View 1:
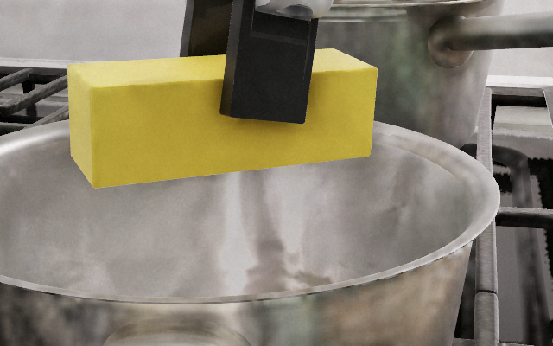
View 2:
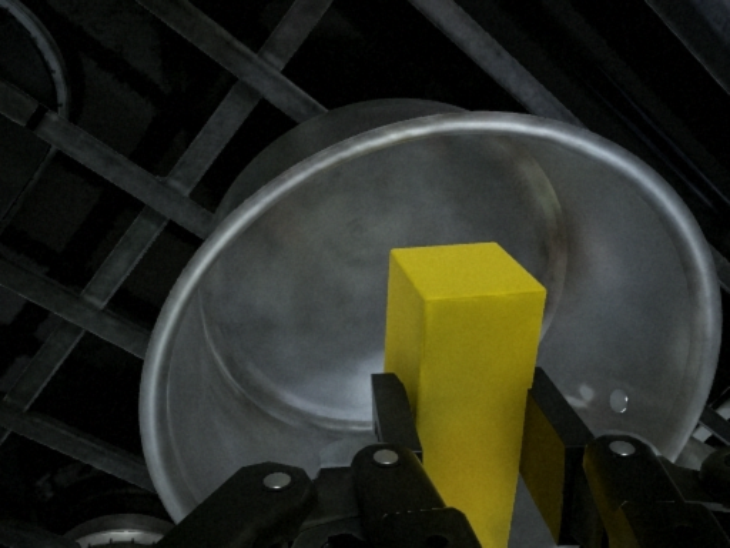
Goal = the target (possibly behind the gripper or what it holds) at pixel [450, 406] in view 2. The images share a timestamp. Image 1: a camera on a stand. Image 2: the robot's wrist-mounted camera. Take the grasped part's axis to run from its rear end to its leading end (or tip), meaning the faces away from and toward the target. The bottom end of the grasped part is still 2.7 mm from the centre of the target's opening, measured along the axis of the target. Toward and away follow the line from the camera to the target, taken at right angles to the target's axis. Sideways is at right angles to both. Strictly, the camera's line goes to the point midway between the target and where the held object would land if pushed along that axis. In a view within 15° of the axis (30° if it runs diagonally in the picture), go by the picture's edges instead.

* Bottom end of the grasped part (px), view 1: (224, 156)
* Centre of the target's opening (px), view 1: (208, 175)
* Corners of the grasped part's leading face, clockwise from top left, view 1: (70, 156), (328, 130), (371, 156), (93, 189)
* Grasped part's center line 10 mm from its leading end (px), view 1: (224, 122)
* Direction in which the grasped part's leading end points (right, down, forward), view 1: [-0.04, 0.94, 0.35]
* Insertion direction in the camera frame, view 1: [0.00, 0.95, 0.31]
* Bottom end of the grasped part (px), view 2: (431, 391)
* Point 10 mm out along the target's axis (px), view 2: (461, 430)
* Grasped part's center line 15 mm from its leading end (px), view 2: (451, 427)
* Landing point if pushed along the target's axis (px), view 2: (428, 385)
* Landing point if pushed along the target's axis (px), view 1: (224, 166)
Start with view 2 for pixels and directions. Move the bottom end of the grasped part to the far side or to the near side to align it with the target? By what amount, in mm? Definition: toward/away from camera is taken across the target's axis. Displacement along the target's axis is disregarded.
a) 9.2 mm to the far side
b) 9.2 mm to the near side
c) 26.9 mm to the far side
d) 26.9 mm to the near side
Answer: a
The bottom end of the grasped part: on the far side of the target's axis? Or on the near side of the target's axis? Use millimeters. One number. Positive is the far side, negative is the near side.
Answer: -9.2
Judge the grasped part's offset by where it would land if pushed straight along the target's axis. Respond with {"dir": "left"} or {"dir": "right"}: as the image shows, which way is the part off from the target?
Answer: {"dir": "left"}
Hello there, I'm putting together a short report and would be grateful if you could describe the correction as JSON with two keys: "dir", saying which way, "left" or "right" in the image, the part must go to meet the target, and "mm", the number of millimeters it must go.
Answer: {"dir": "right", "mm": 2.8}
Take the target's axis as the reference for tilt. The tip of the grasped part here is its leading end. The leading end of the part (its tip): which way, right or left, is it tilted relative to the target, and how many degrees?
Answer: Left, 4°
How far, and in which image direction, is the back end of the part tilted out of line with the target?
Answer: 4° to the right
